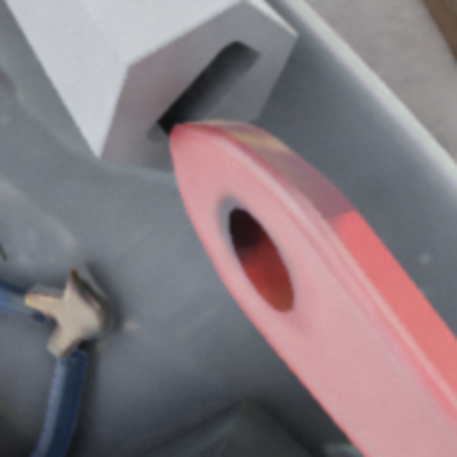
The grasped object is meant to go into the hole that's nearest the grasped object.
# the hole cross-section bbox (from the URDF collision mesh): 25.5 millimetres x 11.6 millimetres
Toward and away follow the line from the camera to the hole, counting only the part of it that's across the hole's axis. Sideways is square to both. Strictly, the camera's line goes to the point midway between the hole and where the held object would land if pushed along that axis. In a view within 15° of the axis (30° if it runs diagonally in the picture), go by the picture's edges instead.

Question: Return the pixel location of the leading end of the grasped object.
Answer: (188, 127)
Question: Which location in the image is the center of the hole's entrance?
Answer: (202, 96)
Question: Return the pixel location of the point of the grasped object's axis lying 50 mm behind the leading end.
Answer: (361, 343)
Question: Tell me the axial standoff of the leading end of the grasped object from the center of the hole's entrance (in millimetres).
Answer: 3 mm
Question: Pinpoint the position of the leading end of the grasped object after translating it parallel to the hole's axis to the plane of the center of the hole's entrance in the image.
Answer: (179, 115)
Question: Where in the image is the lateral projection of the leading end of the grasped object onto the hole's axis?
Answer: (212, 107)
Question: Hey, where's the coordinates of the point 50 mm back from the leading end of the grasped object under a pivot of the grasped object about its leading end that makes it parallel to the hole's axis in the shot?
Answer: (357, 349)
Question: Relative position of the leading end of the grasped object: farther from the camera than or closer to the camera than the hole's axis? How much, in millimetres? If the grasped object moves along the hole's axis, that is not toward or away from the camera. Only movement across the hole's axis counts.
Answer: 0 mm
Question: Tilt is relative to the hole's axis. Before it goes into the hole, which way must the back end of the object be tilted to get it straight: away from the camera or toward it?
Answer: The back end must be tilted 4° away from the camera.
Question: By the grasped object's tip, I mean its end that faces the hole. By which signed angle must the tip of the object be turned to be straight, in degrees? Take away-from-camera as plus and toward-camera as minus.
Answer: -4°
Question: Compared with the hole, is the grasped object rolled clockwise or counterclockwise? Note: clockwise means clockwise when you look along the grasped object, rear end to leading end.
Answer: counterclockwise
